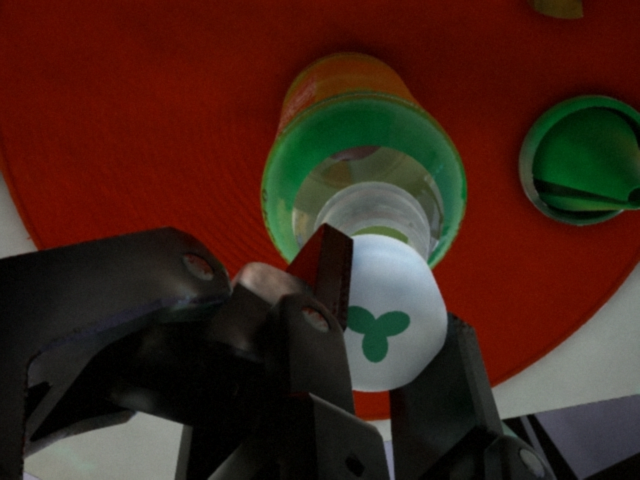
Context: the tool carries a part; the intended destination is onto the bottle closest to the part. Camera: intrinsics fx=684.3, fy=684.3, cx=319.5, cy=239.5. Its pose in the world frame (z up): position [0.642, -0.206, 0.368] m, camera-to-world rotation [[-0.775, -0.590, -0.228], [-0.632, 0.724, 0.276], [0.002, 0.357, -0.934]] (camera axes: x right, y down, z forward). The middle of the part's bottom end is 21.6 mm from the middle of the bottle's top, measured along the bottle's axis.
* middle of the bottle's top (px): x=377, y=264
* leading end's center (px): x=368, y=297
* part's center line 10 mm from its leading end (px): x=371, y=316
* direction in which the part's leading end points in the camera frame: [-0.01, -0.33, 0.95]
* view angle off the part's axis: 24°
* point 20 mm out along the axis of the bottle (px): x=384, y=299
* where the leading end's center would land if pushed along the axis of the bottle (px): x=362, y=260
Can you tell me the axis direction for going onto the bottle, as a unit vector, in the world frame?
[0.00, 0.00, -1.00]
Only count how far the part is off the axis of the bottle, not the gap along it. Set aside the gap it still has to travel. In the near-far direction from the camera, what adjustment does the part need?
Move it farther from the camera.
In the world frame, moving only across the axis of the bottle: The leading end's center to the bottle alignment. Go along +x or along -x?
-x
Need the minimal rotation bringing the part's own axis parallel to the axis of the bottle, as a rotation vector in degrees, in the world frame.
[-2, -1, 0]
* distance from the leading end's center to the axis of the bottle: 4.0 mm
